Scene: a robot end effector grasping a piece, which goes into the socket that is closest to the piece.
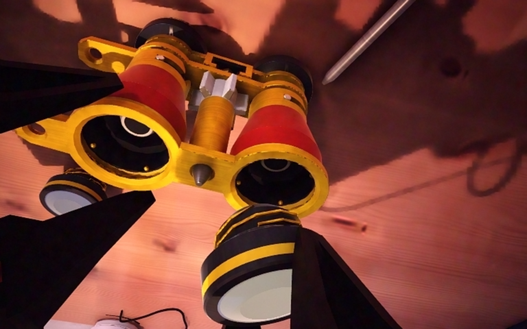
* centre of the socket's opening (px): (274, 190)
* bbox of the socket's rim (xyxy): [231, 159, 318, 216]
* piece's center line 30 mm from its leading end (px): (270, 285)
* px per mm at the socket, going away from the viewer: 1.3
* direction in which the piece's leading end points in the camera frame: [-0.21, -0.69, 0.69]
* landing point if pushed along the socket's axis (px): (258, 183)
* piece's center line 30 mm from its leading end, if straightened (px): (249, 287)

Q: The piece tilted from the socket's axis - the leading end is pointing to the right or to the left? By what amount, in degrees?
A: left, 15°

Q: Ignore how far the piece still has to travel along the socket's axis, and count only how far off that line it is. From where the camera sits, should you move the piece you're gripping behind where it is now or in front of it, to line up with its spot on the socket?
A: Behind
